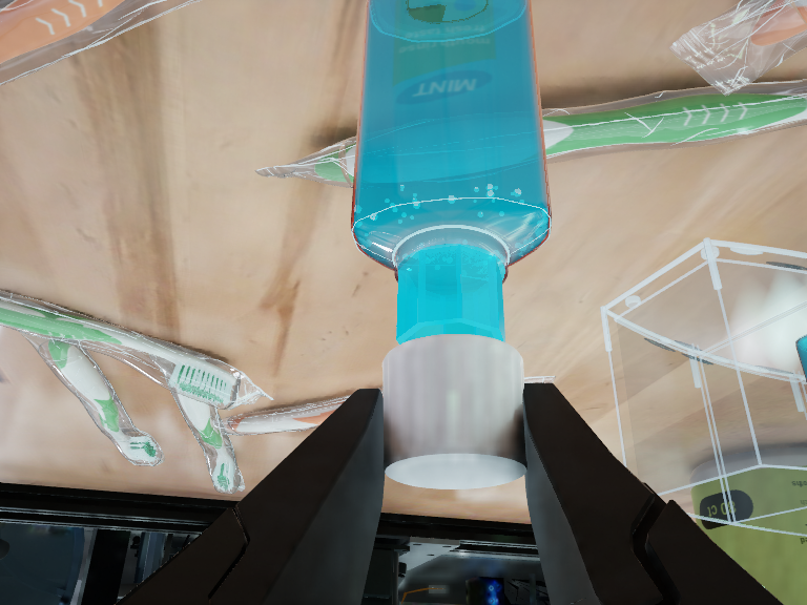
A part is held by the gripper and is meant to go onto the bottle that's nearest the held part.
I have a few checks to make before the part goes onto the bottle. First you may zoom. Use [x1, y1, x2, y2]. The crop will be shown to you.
[360, 290, 580, 510]
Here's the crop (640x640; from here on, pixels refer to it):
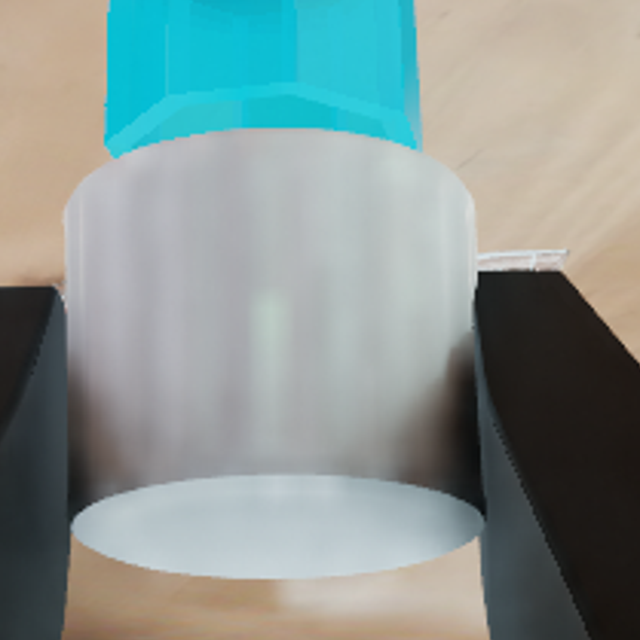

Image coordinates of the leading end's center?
[267, 212]

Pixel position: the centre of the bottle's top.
[264, 155]

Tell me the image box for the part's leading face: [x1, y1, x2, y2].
[64, 125, 473, 284]

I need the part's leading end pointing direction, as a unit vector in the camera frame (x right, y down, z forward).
[0.01, -0.88, 0.47]

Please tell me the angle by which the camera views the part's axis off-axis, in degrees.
67 degrees

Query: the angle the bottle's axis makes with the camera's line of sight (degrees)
64 degrees

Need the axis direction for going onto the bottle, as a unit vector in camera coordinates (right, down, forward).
[0.02, -0.87, 0.49]

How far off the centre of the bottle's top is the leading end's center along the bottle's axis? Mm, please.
2.4 mm

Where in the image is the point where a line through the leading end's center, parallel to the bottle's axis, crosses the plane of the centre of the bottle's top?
[266, 174]

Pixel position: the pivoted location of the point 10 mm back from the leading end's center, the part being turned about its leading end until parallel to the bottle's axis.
[269, 381]

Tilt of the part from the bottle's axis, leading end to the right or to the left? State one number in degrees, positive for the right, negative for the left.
-1

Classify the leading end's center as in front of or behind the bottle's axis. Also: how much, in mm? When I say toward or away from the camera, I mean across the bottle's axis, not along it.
Behind, 2.5 mm

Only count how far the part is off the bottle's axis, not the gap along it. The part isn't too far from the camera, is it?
Yes, it is.

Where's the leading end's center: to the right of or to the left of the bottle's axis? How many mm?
Right, 0.1 mm

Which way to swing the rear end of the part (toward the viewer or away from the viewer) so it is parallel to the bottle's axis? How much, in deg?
Toward, 1 degree

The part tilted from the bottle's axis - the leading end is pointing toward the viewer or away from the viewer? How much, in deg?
Toward, 1 degree

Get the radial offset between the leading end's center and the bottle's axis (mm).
2.5 mm
